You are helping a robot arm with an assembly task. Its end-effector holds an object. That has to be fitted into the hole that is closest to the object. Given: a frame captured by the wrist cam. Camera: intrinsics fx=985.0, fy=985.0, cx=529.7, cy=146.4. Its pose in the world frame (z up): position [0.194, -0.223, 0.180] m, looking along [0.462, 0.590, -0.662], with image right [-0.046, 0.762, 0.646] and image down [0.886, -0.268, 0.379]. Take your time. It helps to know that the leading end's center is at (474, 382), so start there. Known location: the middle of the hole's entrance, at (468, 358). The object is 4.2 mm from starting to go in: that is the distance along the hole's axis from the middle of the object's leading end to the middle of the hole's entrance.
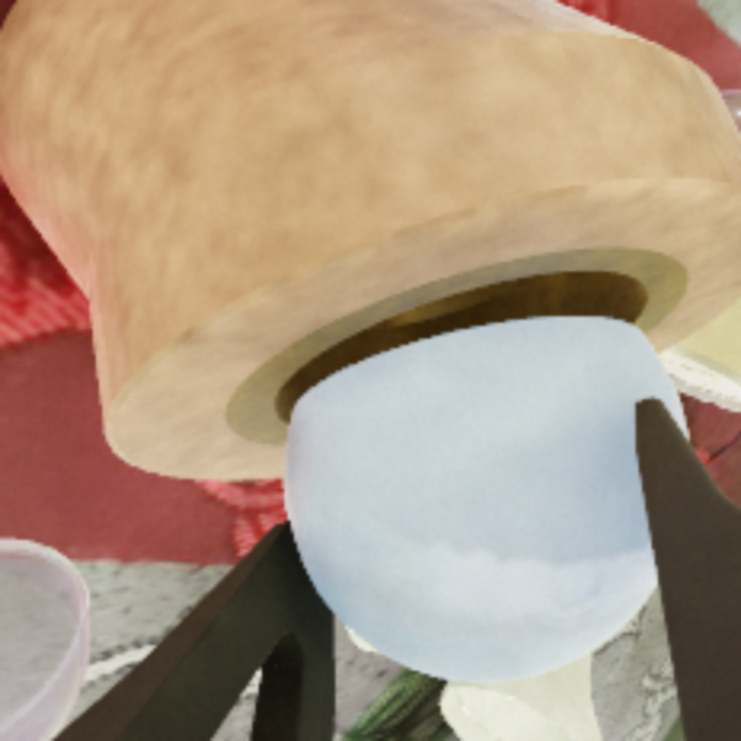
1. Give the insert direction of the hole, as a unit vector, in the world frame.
[-0.52, 0.25, -0.82]
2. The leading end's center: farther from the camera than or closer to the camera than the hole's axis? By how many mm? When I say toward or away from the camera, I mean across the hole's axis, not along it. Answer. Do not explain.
0 mm
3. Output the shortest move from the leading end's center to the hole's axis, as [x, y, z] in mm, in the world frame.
[0.3, 0.5, -0.1]
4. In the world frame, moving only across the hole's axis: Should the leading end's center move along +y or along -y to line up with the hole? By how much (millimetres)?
0 mm
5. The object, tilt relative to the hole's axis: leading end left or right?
Right
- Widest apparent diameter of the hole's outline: 392 px
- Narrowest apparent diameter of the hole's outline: 112 px
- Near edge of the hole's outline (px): (449, 293)
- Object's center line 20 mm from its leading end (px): (500, 511)
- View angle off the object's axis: 75°
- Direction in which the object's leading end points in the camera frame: [-0.22, -0.86, 0.46]
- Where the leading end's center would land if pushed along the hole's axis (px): (466, 358)
